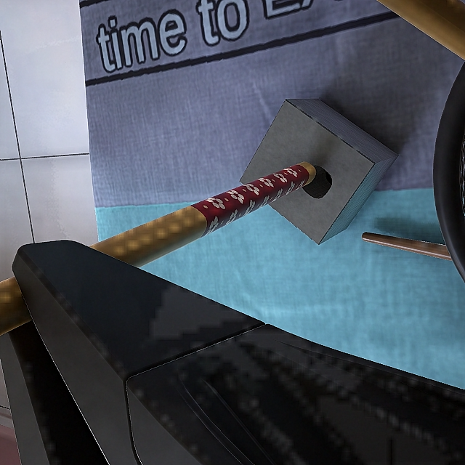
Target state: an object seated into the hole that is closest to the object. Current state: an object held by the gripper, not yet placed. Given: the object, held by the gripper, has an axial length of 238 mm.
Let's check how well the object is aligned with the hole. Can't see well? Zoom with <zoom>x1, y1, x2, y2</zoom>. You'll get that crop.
<zoom>270, 120, 380, 230</zoom>
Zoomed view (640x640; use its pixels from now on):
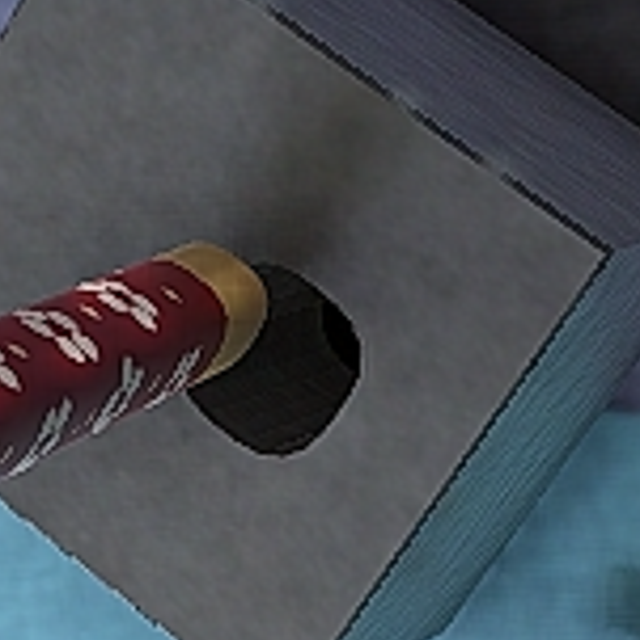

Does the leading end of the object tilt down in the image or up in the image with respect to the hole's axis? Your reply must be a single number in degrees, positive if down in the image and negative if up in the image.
-3

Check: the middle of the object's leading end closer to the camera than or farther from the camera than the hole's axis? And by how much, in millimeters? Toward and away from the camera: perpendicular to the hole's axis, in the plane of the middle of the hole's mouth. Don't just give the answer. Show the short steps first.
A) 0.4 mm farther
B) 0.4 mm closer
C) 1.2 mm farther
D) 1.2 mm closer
Leading end at [211, 304], hole at [268, 360]
Gap along the axis ≈ 3.2 mm
Pushed straight in, it lands at [231, 298]
Its miss has a component of 17.6 px farther from the camera
Scale that way ≈ 14.31 px/mm
Offset = 17.6 / 14.31 = 1.2 mm
=> C

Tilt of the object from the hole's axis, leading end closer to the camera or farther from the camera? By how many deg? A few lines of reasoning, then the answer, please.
If it were straight, the object would be seen about 25° from end-on
It's seen about 21° from end-on
Its tail end leans 25 - 21 = 4° closer to the camera, so its leading end points farther from the camera
=> 4° farther

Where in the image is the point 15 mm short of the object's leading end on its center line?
[129, 340]

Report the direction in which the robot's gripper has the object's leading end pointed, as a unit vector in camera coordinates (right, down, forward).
[0.44, -0.24, 0.86]

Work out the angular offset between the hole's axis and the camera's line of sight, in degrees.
24
